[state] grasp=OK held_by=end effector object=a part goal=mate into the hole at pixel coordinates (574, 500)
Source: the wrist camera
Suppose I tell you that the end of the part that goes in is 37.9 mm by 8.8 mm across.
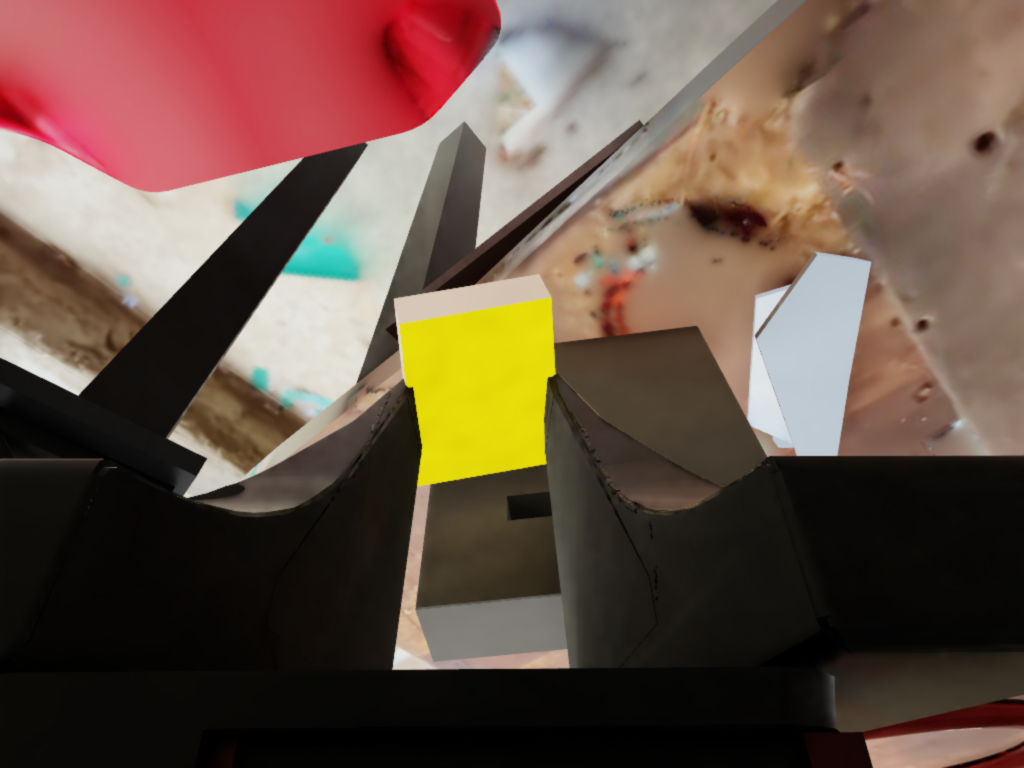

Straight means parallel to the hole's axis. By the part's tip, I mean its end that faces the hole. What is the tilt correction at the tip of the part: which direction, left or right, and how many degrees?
Right, 9°
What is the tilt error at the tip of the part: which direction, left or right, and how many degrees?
Left, 9°
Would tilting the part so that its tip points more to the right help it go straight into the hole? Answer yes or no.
yes
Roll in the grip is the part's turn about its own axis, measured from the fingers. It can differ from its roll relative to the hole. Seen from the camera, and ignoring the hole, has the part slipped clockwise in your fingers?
No
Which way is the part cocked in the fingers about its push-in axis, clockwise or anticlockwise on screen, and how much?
anticlockwise, 14°
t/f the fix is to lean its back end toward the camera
false
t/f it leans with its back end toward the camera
true
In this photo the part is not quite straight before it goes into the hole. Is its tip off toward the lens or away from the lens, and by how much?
Away from the lens, 9°
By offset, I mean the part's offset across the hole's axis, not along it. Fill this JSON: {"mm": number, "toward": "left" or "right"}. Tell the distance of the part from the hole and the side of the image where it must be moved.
{"mm": 22.1, "toward": "right"}
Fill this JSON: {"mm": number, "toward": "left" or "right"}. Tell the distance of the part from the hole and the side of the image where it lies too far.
{"mm": 22.1, "toward": "left"}
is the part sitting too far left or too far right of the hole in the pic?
too far left
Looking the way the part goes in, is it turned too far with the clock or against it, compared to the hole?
Against it
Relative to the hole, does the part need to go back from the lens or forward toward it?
Back from the lens, 1.8 mm.
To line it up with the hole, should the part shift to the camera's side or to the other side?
the other side
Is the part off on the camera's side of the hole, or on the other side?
the camera's side
